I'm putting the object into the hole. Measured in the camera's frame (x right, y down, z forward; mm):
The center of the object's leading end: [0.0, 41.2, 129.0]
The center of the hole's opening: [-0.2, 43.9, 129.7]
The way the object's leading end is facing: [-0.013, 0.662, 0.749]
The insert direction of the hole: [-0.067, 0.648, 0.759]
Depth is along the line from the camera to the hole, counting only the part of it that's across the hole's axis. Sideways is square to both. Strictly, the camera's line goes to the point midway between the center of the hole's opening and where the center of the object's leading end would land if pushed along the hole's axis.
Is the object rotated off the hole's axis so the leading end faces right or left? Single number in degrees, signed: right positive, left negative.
3
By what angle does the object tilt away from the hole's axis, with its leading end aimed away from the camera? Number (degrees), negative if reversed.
0
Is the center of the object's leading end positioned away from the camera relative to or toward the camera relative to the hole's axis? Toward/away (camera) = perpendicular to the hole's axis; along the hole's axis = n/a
Away
